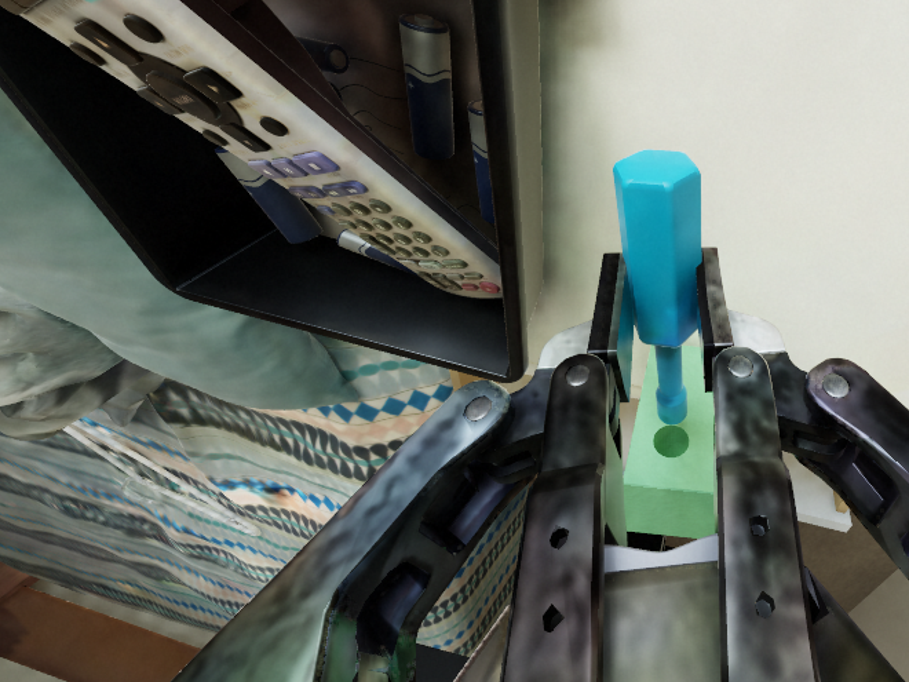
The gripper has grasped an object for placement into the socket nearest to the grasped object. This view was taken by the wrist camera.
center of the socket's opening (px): (671,440)
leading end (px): (672,411)
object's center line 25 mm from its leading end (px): (670,373)
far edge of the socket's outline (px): (672,425)
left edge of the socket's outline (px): (653,439)
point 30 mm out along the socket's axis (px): (674,391)
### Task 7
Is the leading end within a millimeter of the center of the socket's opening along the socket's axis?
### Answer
no
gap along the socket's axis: 16.4 mm
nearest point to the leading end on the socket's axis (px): (672,414)
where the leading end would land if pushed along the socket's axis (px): (671,437)
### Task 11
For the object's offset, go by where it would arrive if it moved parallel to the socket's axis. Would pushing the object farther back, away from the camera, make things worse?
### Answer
Yes
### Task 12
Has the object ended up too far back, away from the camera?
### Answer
Yes
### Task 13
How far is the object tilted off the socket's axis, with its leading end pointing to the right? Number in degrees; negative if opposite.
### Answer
+3.6
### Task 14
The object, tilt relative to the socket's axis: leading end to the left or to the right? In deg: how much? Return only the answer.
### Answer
3.6° right
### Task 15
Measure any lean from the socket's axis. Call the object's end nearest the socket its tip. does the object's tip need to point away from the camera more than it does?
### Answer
no
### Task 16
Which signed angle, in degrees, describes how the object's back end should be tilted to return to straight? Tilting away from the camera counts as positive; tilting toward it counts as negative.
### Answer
+7.5°
